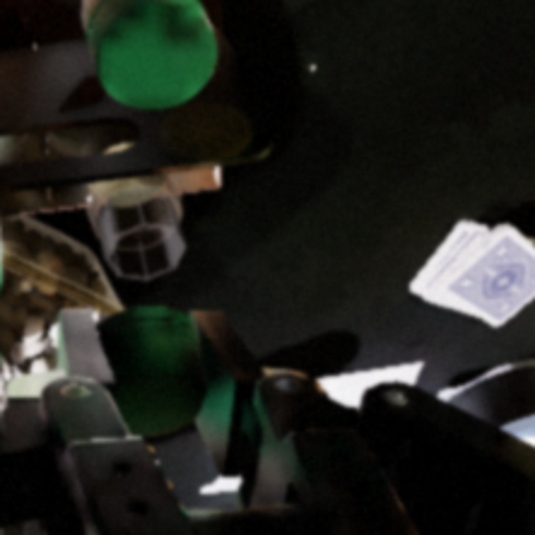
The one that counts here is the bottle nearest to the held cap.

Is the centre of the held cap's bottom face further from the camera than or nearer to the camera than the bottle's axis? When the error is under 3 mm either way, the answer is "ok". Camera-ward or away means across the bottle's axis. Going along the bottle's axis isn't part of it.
ok

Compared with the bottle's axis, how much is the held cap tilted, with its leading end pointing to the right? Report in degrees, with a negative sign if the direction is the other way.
2

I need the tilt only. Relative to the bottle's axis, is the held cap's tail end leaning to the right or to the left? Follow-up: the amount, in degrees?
2° left

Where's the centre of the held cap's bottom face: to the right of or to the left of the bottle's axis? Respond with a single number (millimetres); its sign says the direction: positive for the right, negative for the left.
-5

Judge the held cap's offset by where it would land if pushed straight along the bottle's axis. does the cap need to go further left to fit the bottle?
no
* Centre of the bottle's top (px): [144, 252]
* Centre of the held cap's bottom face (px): [141, 341]
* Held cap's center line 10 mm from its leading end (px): [147, 378]
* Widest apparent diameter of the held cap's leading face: 112 px
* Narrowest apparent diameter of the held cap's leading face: 67 px
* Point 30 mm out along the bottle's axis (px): [165, 347]
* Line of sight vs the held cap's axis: 53°
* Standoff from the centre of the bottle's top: 28 mm
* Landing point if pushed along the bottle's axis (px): [124, 252]
